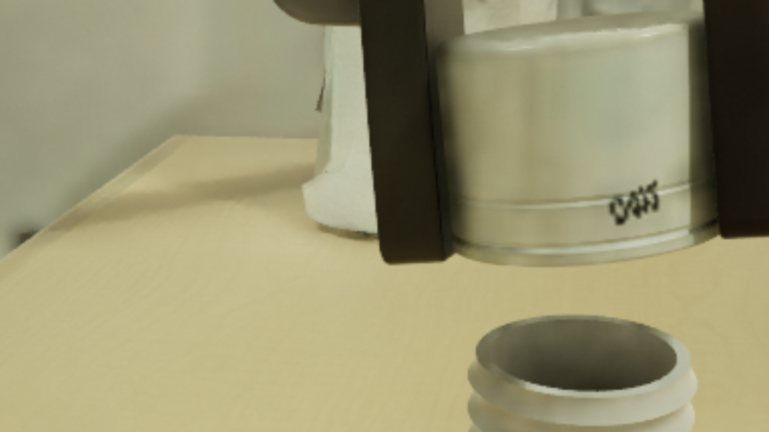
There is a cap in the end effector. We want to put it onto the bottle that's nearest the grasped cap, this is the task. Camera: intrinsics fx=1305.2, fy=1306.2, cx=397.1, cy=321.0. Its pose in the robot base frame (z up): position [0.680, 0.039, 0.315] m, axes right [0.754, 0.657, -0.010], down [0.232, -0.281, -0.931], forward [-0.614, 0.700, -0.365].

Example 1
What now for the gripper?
Tilt the cap's tail end 7° right and 4° to the near side, pivoting on its lower end. Move the cap 3.3 mm to the near side. Then push it straight on.

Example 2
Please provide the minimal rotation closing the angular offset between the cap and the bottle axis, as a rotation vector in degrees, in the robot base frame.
[0, 8, 0]

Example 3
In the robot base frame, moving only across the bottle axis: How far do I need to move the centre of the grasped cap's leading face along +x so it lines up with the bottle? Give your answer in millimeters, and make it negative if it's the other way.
1.7

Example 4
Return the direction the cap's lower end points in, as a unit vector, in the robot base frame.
[0.14, 0.00, -0.99]

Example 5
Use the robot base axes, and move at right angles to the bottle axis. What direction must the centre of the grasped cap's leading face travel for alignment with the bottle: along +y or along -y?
-y

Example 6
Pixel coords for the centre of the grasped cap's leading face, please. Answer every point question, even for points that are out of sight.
(588, 232)

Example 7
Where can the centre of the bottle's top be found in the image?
(582, 352)

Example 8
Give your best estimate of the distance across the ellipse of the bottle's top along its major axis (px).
218

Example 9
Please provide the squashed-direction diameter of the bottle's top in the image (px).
83

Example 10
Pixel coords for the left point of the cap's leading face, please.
(450, 243)

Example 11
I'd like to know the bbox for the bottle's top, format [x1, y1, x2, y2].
[474, 314, 692, 397]

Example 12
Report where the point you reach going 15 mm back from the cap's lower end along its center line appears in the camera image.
(578, 102)

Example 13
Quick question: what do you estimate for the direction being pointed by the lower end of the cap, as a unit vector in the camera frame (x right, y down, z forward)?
[0.12, 0.95, 0.27]

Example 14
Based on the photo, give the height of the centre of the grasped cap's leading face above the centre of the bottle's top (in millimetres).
13.7

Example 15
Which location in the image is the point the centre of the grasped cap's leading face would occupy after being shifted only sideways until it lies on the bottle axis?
(587, 240)

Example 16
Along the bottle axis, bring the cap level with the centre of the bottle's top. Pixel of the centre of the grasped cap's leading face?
(583, 342)
